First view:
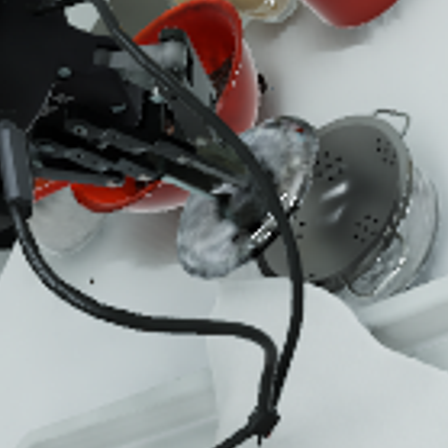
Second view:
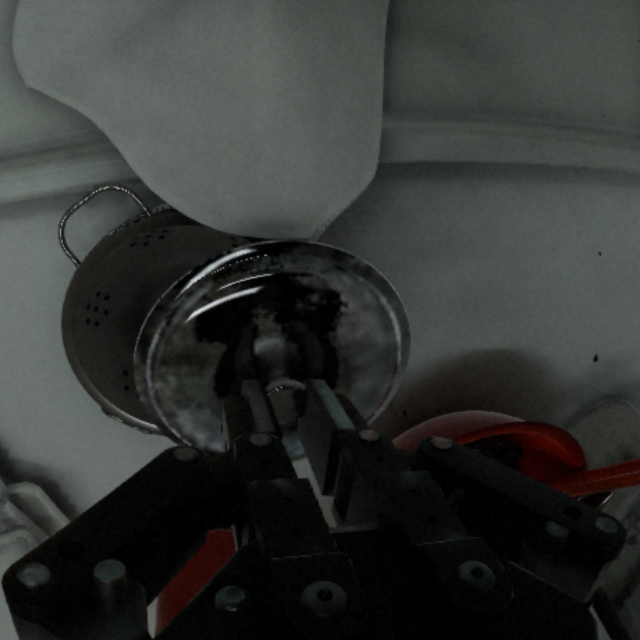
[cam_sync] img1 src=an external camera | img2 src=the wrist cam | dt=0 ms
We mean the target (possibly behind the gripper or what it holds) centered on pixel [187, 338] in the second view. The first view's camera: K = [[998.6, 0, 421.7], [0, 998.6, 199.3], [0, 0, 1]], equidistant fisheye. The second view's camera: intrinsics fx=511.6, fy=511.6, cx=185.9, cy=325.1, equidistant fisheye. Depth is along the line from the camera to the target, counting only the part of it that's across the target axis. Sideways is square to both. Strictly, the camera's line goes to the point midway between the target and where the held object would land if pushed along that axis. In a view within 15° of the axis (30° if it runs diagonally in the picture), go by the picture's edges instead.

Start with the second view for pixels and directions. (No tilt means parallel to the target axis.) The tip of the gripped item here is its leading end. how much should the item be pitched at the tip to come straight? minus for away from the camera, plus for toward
-6°
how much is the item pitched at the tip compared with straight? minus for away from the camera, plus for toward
+6°
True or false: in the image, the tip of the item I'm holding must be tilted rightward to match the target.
True
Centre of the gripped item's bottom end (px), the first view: [245, 196]
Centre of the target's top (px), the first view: [325, 199]
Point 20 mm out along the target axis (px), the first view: [300, 181]
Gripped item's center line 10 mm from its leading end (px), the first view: [231, 185]
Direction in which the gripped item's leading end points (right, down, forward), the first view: [0.59, 0.54, 0.61]
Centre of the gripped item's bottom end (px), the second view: [276, 370]
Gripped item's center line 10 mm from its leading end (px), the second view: [281, 389]
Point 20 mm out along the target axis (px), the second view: [186, 365]
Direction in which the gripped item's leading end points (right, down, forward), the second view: [-0.02, -0.54, 0.84]
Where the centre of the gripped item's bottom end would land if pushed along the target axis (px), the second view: [267, 334]
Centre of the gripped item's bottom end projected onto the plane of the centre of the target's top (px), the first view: [279, 219]
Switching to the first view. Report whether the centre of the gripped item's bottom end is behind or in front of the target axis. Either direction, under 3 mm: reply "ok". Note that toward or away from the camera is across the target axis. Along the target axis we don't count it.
Behind
